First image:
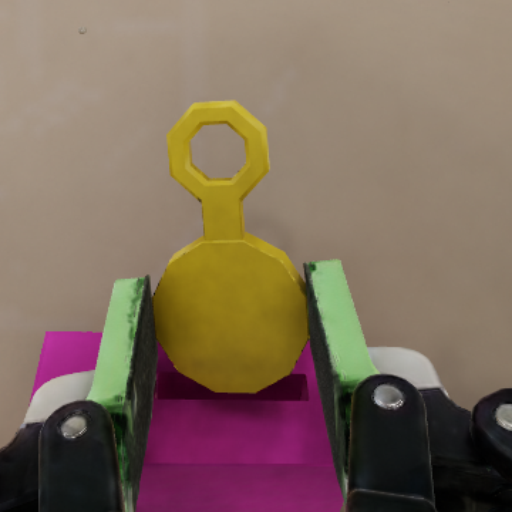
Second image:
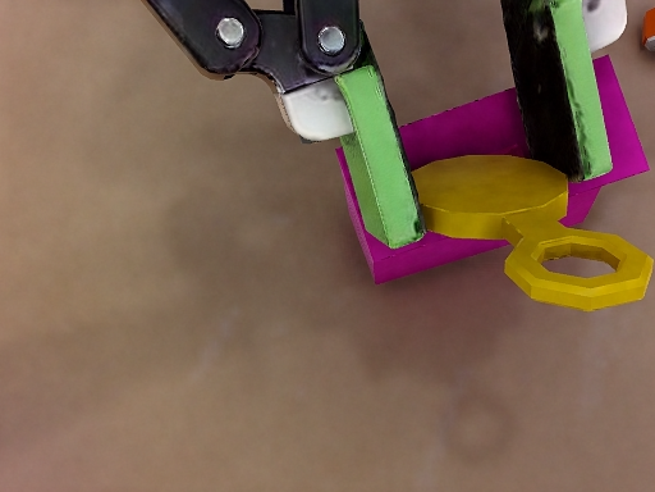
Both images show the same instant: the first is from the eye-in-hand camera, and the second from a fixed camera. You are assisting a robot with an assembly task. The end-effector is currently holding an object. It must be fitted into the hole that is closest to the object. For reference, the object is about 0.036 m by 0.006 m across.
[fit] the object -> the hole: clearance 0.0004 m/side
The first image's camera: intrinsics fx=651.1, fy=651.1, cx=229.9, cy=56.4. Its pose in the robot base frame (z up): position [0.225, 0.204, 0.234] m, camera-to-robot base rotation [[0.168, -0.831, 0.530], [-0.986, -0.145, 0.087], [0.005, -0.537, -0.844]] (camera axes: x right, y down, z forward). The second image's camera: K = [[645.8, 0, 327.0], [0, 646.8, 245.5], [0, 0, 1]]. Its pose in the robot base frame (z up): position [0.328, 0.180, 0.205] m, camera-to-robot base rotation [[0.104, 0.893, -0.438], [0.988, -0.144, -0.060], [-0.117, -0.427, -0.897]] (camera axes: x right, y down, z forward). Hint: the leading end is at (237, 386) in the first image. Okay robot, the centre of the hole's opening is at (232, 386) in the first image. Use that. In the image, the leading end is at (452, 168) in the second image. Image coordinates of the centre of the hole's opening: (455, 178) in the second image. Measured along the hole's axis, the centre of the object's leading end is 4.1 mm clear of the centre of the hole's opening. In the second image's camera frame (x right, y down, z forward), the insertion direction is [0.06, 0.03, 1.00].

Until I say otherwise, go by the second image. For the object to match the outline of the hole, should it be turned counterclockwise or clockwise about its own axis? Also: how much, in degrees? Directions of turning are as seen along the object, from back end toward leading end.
10.7° counterclockwise
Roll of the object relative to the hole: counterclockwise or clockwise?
Clockwise
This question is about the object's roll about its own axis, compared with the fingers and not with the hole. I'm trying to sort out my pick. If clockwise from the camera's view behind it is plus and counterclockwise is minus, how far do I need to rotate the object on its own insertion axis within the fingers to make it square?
-10.3°
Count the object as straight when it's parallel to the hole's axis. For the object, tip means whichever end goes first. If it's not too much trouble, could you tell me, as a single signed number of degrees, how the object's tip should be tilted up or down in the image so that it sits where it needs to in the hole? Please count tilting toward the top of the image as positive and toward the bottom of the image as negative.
-25.8°
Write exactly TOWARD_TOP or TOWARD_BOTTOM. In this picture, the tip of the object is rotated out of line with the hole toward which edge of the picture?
TOWARD_TOP
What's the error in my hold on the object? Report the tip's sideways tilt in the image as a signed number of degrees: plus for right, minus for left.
-16.4°
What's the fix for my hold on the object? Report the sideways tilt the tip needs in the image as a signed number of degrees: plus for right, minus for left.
16.4°
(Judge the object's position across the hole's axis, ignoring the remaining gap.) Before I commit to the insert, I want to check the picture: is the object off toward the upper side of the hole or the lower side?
It's off toward the upper side in the picture.
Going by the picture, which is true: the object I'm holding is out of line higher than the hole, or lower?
higher
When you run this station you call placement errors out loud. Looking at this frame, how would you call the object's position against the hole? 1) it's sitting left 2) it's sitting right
1
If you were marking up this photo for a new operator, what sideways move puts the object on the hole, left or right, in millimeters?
Right, 1.4 mm
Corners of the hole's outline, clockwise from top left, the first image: (157, 371), (306, 373), (309, 400), (155, 399)
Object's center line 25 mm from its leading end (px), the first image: (228, 282)
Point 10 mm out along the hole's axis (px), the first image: (235, 362)
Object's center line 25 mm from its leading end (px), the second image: (497, 204)
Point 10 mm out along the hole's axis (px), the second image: (461, 173)
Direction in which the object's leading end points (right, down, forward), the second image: [-0.23, -0.41, 0.88]
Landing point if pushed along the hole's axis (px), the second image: (450, 171)
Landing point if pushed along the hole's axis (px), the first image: (235, 395)
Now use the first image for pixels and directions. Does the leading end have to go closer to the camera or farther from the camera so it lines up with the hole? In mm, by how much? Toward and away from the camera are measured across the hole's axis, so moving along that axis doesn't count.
2.1 mm farther
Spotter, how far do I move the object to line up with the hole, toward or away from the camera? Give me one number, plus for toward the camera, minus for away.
-2.1 mm
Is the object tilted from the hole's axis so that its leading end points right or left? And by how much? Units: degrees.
12.2° right
